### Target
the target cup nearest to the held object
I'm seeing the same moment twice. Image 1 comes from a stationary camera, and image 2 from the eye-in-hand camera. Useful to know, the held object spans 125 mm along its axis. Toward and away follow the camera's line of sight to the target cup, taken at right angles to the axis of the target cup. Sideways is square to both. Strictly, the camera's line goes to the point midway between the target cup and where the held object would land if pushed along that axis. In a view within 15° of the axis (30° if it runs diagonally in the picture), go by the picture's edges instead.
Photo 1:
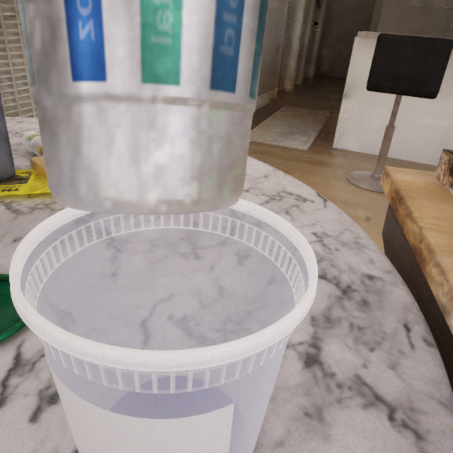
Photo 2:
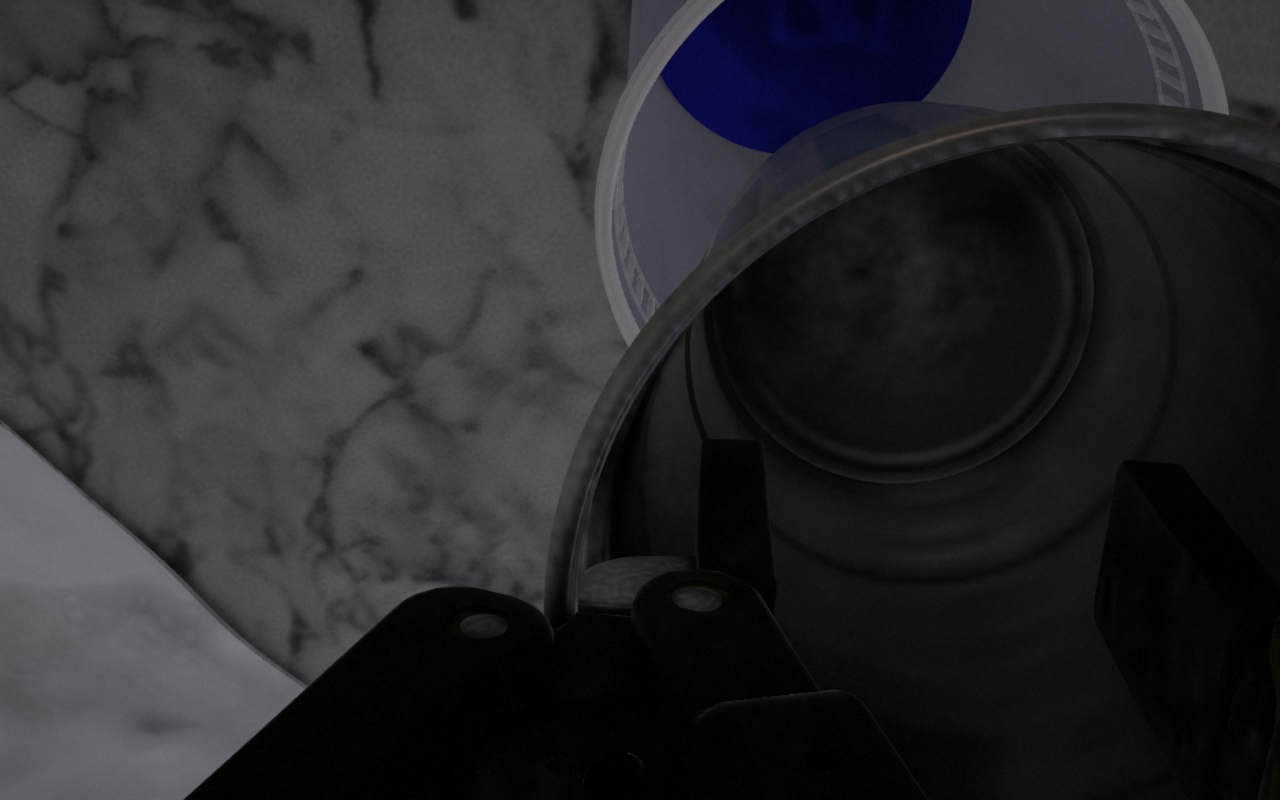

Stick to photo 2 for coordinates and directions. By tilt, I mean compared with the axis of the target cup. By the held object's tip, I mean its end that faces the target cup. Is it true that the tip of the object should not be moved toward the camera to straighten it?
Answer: No
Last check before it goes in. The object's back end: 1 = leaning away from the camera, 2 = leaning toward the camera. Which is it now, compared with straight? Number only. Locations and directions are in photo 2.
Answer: 2
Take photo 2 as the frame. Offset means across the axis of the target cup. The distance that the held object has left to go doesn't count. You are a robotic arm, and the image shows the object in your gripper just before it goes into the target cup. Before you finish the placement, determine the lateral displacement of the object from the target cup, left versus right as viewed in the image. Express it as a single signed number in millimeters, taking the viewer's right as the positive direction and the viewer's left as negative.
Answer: -8.0 mm
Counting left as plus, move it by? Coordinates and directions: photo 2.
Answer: -8.0 mm
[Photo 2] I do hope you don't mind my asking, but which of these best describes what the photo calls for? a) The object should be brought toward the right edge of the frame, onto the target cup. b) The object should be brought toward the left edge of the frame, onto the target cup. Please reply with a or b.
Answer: a
